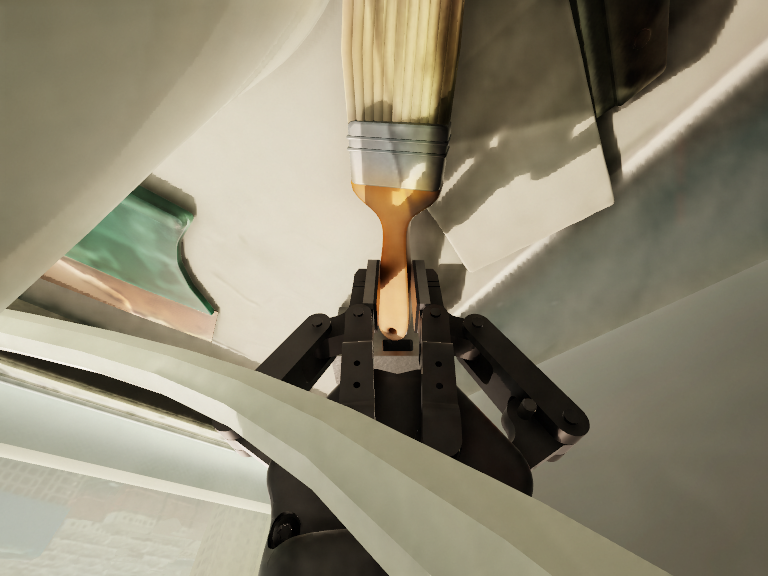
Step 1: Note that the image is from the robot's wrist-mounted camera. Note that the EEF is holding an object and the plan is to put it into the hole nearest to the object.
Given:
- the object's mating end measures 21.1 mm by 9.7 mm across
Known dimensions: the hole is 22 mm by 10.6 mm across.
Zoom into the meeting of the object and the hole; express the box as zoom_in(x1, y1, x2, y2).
zoom_in(300, 240, 430, 370)
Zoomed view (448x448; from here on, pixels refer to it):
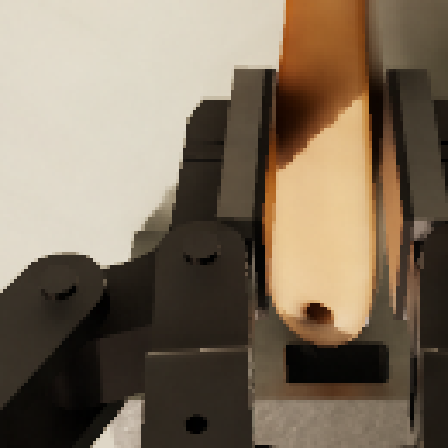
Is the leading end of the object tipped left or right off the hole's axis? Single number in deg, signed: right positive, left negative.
0
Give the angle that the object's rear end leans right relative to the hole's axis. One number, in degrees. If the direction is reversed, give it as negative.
0
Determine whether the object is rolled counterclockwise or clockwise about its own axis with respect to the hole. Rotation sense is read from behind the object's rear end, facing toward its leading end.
Clockwise
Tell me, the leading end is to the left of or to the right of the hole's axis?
Left
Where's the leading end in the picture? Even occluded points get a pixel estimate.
(325, 330)
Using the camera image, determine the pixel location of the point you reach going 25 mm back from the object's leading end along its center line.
(325, 251)
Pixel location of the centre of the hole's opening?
(336, 362)
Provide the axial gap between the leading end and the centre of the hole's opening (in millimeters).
1.1
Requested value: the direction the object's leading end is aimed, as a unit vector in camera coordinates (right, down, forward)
[0.02, 0.72, 0.69]
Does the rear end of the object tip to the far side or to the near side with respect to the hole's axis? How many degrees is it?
3 deg to the near side
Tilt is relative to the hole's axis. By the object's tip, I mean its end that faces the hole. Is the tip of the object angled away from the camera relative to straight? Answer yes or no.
yes
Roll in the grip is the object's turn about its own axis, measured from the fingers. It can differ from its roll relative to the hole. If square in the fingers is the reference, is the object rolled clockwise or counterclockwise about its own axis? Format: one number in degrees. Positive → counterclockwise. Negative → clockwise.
-14
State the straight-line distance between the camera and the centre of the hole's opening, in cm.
22.2 cm
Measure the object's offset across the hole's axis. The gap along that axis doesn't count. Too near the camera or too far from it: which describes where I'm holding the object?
Too far from it.
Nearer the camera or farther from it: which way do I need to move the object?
Nearer the camera.
